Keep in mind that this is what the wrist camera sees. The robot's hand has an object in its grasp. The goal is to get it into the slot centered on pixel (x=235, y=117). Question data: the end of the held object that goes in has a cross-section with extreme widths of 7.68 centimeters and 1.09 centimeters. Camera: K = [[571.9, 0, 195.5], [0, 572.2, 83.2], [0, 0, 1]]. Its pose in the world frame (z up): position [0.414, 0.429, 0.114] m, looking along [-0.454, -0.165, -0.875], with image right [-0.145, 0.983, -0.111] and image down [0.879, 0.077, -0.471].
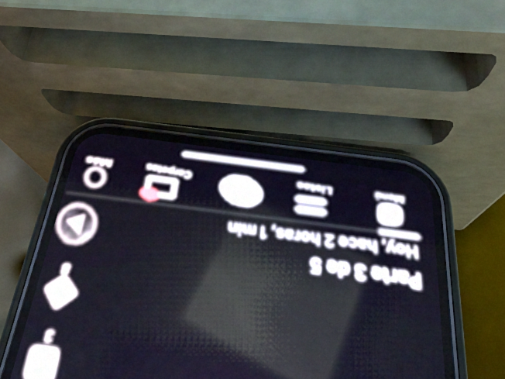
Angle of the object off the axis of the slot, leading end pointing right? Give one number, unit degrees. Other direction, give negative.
0
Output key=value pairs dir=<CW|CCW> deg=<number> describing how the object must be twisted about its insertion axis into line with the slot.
dir=CCW deg=5
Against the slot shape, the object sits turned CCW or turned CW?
CW
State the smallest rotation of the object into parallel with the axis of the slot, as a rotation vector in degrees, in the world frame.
[0, 4, 0]
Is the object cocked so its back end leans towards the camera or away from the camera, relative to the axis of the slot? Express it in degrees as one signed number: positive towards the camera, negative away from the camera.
4
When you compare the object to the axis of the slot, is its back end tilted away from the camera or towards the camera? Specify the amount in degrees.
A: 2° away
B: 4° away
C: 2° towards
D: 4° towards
D
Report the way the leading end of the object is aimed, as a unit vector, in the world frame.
[-1.00, 0.00, -0.08]
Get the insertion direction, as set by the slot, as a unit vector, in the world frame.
[-1.00, 0.00, 0.00]
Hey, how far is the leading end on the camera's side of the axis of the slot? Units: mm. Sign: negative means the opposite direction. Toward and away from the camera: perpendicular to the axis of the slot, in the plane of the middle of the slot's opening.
-10
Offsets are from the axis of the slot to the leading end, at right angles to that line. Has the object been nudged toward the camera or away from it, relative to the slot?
Away from it
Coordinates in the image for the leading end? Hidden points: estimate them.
[252, 142]
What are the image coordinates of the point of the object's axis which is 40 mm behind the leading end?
[228, 352]
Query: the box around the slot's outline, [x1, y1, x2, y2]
[37, 88, 457, 146]
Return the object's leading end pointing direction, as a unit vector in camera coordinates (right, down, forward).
[0.15, -0.84, 0.52]
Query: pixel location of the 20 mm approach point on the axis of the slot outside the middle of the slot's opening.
[223, 219]
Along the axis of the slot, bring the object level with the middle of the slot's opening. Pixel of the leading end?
[252, 138]
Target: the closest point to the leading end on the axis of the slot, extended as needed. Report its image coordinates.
[235, 121]
